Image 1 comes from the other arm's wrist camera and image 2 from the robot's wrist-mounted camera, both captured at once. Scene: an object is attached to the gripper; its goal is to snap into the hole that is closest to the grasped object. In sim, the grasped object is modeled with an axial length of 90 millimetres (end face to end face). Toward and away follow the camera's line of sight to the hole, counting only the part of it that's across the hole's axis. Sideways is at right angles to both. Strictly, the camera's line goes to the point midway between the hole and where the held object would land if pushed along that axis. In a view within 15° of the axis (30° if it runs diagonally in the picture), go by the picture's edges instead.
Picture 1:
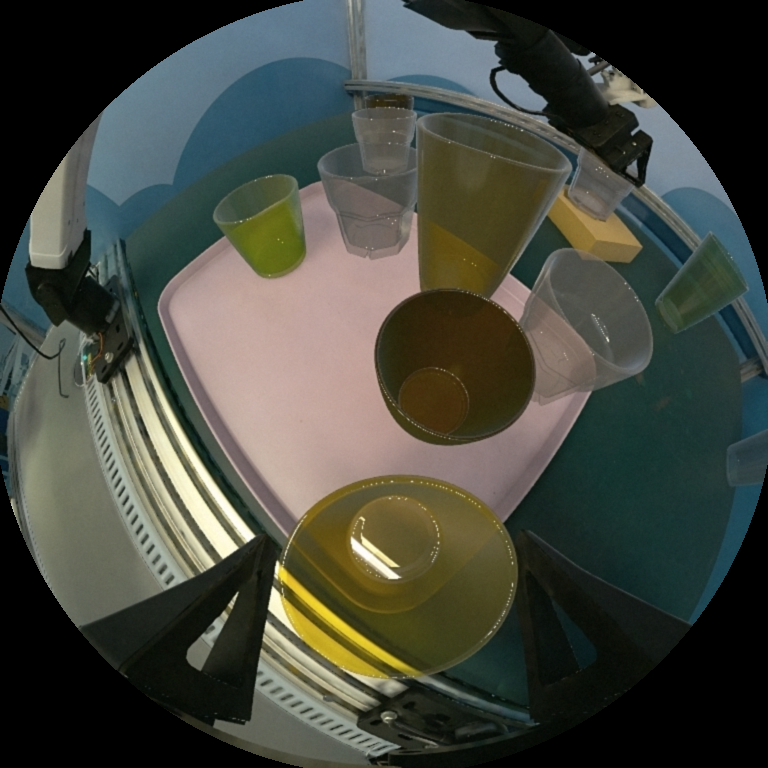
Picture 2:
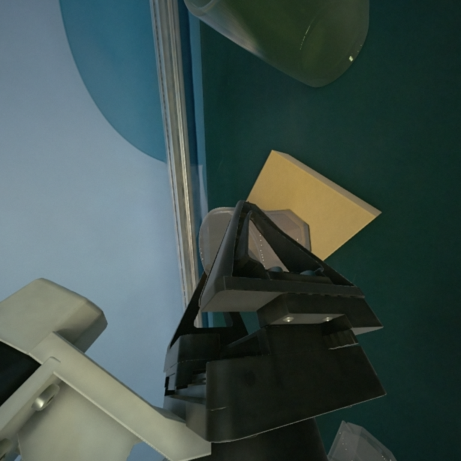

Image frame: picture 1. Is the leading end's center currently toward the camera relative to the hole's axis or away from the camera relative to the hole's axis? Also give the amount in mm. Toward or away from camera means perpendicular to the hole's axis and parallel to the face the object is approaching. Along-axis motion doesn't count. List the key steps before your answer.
Picture 1: leading end at (587,205), hole at (585,204)
Picture 2: leading end at (282,236), hole at (281,237)
Let g be the gap along the axis, d the offset away from picture 1's camera, and s the offset to the right in picture 1
s ≈ 2.5 mm
In picture 1 it looks 1.5 mm out along the axis: 0.94 g + 0.33 d = 1.5
In picture 2 it looks -1.7 mm out along the axis: 0.55 g + 0.73 d - 0.4 s = -1.7
Solving: g = 2.6 mm, d = -2.9 mm
Final answer: Toward, 2.9 mm
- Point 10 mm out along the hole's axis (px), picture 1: (588,199)
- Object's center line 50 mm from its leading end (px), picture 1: (602,177)
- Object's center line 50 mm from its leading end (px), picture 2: (255,246)
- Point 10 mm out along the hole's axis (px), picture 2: (277,239)
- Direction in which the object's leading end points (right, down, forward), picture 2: [0.76, -0.17, 0.63]
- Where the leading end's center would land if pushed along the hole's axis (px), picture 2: (283,236)
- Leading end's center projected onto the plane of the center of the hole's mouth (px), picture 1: (586,206)
